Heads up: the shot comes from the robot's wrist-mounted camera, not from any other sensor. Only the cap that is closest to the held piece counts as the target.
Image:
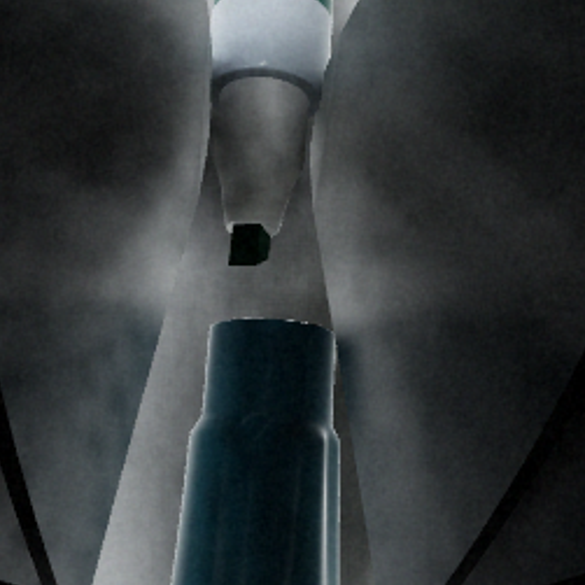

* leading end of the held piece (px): [246, 269]
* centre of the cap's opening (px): [272, 331]
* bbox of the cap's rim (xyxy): [217, 319, 328, 342]
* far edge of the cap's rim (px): [270, 342]
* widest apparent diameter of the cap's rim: 112 px
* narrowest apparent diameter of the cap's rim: 22 px
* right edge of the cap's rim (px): [328, 335]
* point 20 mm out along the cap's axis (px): [282, 171]
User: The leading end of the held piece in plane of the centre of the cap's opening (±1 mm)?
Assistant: no
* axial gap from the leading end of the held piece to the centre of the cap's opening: 7.2 mm
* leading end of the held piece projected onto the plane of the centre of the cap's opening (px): [241, 330]
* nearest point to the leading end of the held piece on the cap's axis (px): [276, 270]
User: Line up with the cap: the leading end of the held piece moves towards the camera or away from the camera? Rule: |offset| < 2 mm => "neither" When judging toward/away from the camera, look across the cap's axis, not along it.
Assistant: neither
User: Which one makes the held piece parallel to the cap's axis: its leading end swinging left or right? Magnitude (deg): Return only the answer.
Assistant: 1 degree right
